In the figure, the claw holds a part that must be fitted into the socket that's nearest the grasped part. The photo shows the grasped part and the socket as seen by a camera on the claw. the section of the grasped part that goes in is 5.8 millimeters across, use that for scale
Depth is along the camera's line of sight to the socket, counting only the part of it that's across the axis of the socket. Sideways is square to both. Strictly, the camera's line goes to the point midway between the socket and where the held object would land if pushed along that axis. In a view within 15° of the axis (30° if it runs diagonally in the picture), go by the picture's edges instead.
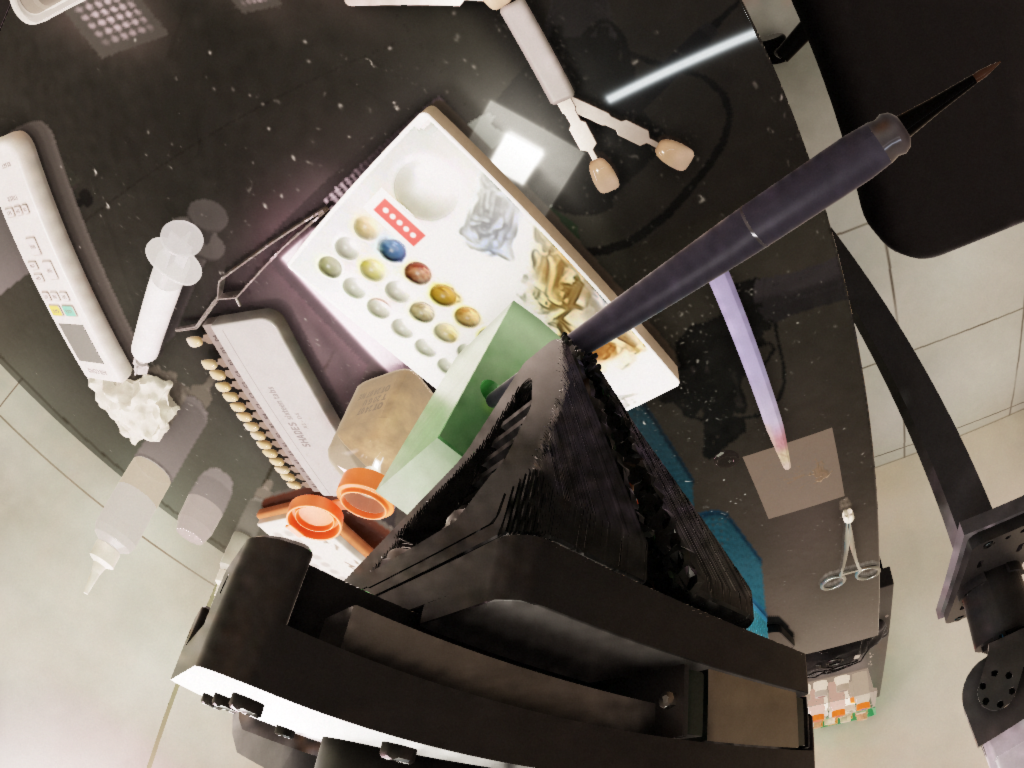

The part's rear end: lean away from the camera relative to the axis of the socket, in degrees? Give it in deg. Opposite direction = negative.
-8
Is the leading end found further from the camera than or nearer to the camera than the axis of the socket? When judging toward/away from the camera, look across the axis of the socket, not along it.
nearer
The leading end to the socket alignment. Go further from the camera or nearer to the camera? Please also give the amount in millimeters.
further, 4.8 mm
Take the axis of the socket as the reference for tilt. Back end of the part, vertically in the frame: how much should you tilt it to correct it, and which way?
4°, up
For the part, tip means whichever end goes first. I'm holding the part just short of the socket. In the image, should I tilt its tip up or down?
Down
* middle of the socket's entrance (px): (492, 392)
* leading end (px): (490, 402)
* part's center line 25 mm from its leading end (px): (540, 369)
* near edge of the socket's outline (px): (485, 398)
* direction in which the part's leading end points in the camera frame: [-0.58, 0.39, 0.72]
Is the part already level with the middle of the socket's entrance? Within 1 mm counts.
yes
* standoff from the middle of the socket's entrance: 0.6 mm
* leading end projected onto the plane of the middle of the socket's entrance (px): (489, 403)
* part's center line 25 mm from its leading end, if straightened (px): (542, 358)
